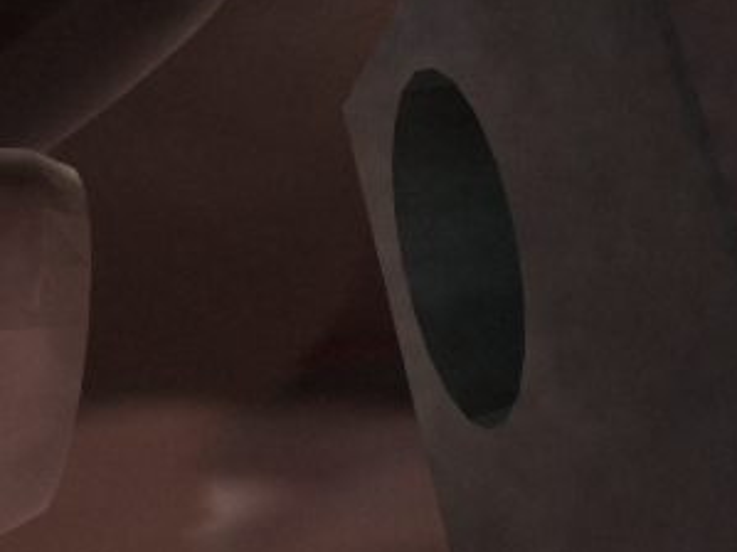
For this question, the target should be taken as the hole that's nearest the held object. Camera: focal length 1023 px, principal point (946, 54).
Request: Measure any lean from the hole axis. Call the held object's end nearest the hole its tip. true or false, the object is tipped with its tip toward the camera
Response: false
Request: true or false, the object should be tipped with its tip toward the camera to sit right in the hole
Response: true
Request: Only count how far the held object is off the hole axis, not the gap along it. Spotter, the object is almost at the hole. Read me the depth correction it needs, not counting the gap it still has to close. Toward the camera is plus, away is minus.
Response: +23.6 mm
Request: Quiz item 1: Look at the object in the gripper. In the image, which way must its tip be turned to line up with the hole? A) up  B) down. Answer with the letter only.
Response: A
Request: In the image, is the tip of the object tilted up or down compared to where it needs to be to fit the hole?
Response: down
